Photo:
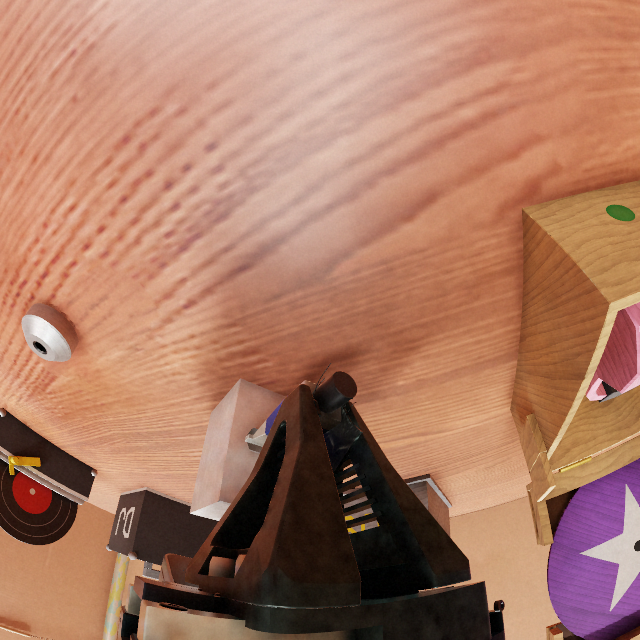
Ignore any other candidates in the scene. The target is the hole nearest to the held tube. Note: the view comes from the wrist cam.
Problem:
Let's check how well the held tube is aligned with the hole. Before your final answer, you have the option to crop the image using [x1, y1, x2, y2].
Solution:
[220, 350, 380, 510]
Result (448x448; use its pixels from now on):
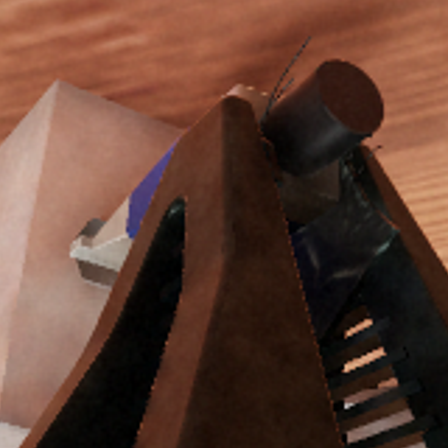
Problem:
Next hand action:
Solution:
Move the held tube 2.8 mm away from the camera. Then push it straight in.
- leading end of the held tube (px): [126, 268]
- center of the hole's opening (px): [132, 263]
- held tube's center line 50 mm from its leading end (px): [288, 145]
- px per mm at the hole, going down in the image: 5.6
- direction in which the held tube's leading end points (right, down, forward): [-0.56, 0.61, 0.56]
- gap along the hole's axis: 1.9 mm
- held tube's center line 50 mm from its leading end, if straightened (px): [294, 151]
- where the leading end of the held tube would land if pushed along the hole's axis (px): [121, 271]
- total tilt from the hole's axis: 1.2°
